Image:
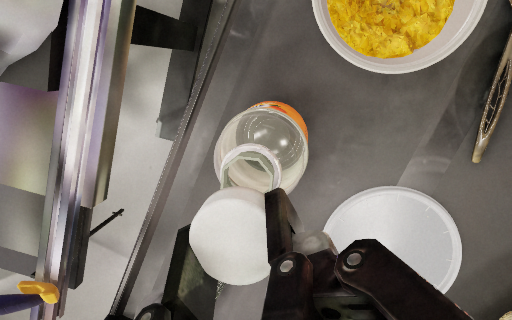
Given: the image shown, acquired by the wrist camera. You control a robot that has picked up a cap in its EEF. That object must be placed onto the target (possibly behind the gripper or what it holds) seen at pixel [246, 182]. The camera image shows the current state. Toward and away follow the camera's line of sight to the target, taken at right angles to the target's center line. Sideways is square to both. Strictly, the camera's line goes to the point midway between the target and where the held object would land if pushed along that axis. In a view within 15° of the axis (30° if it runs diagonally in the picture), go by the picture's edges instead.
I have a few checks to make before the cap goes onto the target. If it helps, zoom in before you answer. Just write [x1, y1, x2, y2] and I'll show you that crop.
[160, 120, 340, 300]
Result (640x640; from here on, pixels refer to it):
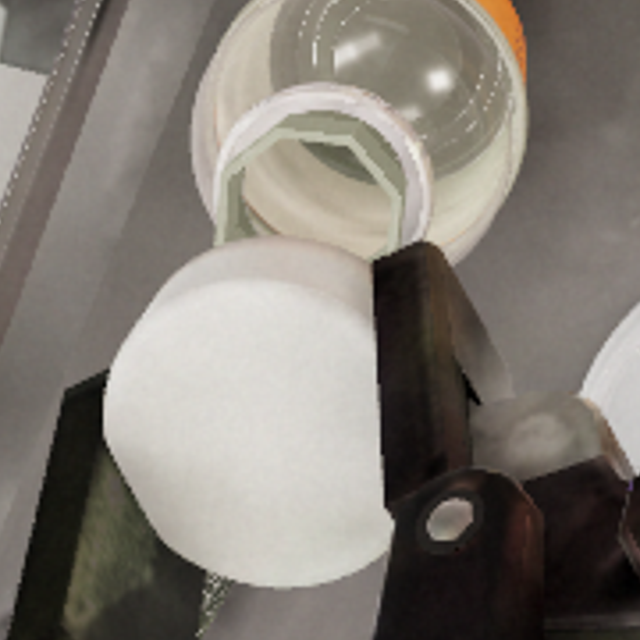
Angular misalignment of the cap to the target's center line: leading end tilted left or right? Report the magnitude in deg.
Right, 1°
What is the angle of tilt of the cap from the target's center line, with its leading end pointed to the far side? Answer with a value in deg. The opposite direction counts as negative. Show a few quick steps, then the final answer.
If it were straight, the cap would be seen about 24° from end-on
It's seen about 27° from end-on
Its rear end leans 27 - 24 = 3° to the far side, so its leading end points to the near side
Answer: -3
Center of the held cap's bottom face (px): [288, 383]
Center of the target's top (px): [307, 221]
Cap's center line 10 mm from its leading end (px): [269, 423]
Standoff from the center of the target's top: 58.3 mm
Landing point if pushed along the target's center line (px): [352, 233]
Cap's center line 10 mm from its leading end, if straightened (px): [273, 420]
